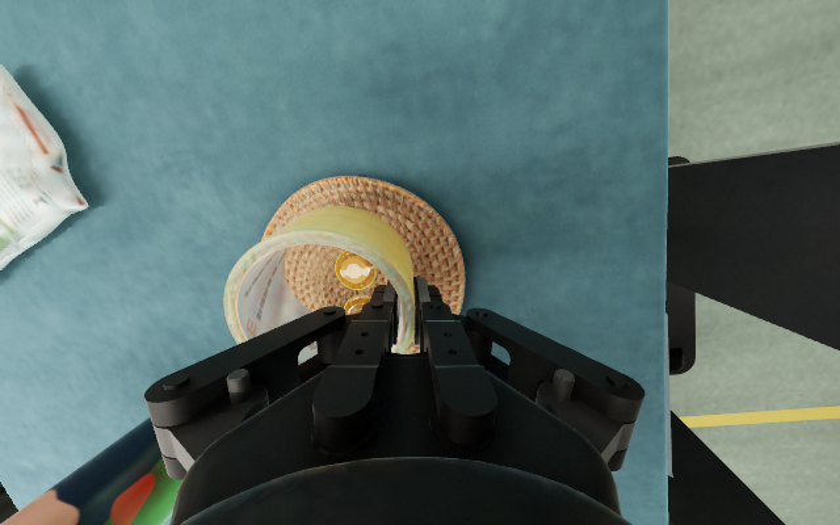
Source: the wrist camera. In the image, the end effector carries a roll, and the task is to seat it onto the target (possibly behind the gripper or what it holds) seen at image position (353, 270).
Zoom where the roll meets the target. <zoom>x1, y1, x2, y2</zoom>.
<zoom>260, 150, 470, 360</zoom>
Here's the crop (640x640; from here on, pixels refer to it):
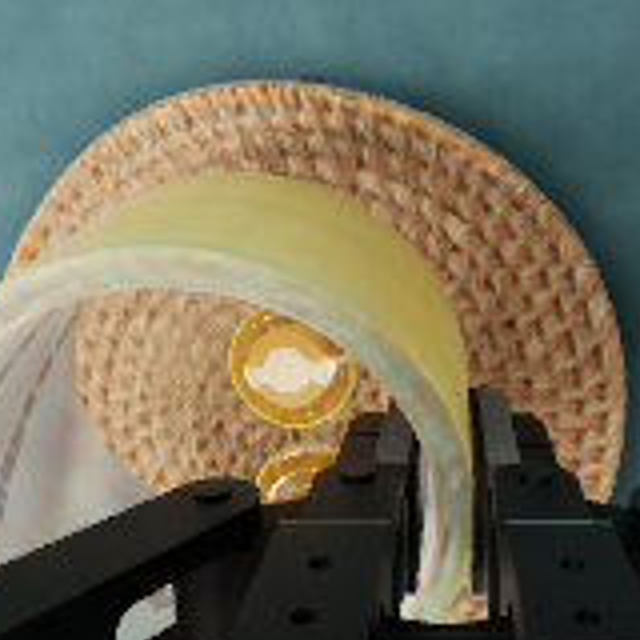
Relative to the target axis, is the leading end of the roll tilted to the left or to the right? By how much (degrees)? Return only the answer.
10° left
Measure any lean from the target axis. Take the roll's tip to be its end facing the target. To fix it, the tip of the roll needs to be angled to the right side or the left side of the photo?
It needs to be angled to the right side.
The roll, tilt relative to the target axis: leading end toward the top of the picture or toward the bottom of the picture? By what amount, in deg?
9° up
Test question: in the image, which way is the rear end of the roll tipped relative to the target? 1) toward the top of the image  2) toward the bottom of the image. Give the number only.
2
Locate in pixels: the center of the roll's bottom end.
(260, 378)
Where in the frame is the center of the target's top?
(286, 369)
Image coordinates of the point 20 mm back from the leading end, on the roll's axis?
(238, 422)
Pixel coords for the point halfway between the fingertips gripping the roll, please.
(447, 450)
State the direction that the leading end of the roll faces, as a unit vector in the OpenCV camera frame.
[-0.05, -0.39, 0.92]
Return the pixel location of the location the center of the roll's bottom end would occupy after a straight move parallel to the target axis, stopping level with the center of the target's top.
(278, 365)
